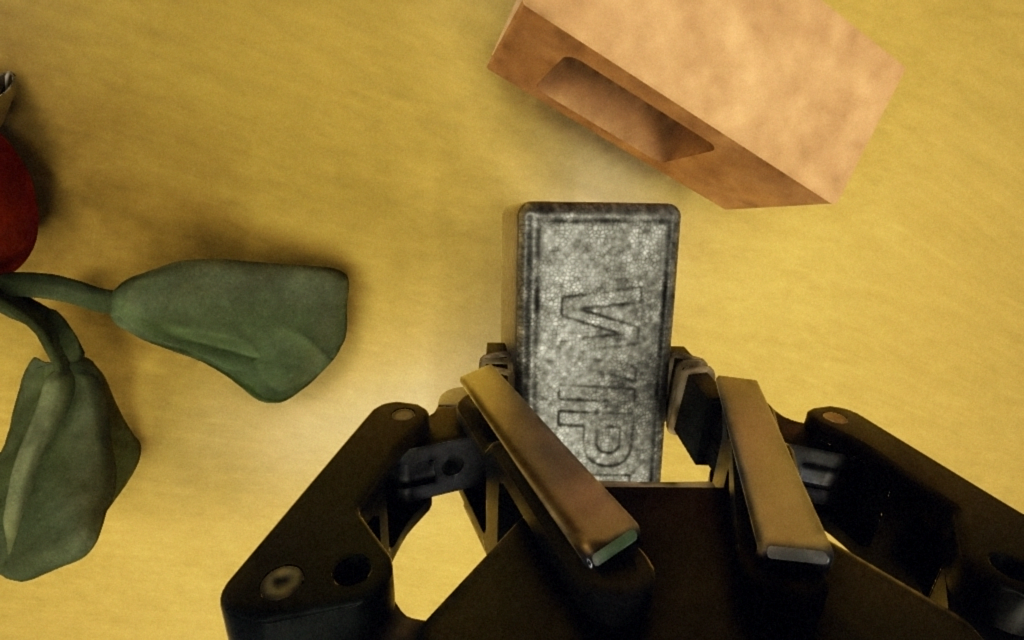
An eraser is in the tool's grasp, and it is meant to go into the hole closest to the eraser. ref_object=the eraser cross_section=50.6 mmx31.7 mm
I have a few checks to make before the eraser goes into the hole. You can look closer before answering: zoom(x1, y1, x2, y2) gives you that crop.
zoom(300, 0, 880, 580)
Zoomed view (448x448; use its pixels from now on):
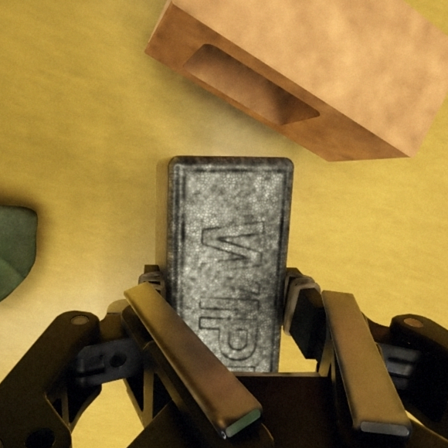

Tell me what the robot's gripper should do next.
Tilt the eraser's tail end 24 degrees to the left and 9 degrees toward the viewer, pivoting on its leading end. Move the eraser 1.8 mm to the left. Then push it straight in.

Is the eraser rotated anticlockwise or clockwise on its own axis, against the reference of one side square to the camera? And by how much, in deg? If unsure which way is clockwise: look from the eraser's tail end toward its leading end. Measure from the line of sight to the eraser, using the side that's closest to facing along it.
20 degrees clockwise

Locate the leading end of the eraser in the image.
(221, 156)

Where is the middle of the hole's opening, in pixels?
(248, 89)

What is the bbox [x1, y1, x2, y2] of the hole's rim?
[180, 40, 324, 126]

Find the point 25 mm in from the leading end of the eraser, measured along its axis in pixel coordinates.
(219, 217)

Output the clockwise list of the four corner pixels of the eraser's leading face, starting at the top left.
(157, 156), (171, 154), (294, 156), (260, 158)

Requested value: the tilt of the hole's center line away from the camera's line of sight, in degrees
69

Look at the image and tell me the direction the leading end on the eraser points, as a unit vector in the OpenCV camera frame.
[0.01, -0.98, -0.20]

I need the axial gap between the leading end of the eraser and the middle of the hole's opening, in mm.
28.2

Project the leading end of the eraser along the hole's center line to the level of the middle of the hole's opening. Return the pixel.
(252, 91)

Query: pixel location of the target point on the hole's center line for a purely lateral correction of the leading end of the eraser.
(217, 154)

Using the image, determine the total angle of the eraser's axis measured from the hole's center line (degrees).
25
